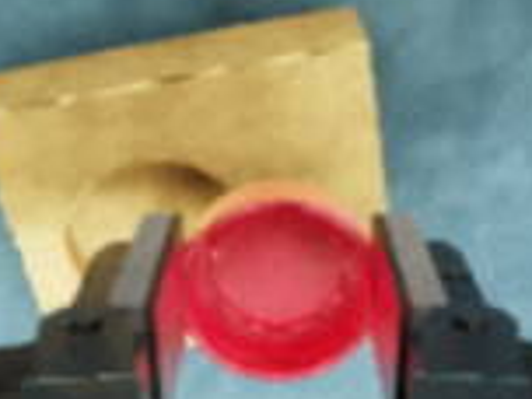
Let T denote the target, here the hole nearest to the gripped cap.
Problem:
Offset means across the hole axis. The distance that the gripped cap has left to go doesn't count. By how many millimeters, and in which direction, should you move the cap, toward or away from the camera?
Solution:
6.9 mm away from the camera
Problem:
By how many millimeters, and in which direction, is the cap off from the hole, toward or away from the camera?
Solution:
6.9 mm toward the camera
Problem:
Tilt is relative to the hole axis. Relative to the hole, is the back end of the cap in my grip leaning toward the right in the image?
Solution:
No
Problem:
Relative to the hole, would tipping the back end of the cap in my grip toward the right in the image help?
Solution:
Yes
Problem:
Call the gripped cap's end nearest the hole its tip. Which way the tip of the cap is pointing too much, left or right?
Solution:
It points too much to the right.
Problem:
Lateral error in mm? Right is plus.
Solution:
21.6 mm
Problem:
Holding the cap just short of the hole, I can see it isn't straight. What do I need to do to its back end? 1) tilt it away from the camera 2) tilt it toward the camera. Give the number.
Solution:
1
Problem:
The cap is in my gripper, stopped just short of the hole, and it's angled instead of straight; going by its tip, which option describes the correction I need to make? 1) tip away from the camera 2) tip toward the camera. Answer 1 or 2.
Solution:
2
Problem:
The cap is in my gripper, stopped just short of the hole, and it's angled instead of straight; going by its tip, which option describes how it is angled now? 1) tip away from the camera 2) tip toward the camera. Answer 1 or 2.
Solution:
1
